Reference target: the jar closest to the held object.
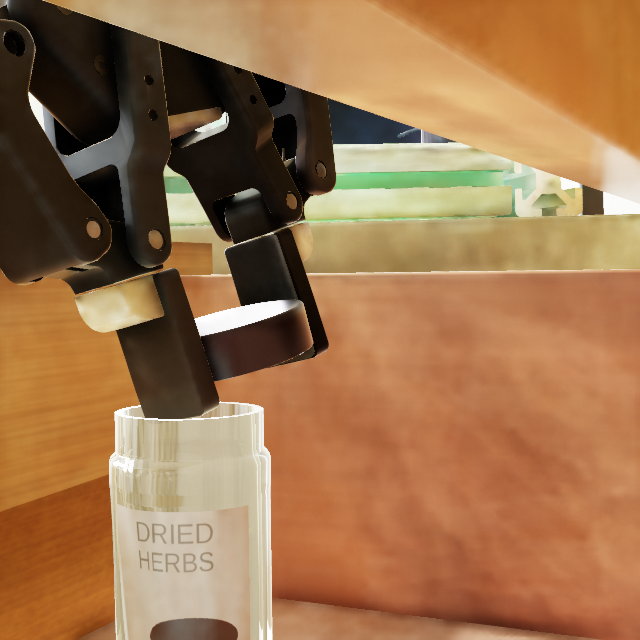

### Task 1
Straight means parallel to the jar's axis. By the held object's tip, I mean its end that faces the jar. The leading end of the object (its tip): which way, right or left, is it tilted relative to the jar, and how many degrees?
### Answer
Right, 13°
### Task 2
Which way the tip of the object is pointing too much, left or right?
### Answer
It points too much to the right.
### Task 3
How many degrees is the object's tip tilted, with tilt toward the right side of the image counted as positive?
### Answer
13°
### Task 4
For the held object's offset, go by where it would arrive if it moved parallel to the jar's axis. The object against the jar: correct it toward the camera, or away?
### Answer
toward the camera
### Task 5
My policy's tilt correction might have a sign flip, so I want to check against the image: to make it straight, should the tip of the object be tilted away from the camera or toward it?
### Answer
The tip should be tilted toward the camera.
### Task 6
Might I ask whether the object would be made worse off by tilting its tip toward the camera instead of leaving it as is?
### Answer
No
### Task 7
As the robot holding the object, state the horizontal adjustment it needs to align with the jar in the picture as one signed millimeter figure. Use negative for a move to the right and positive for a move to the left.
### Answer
+13 mm
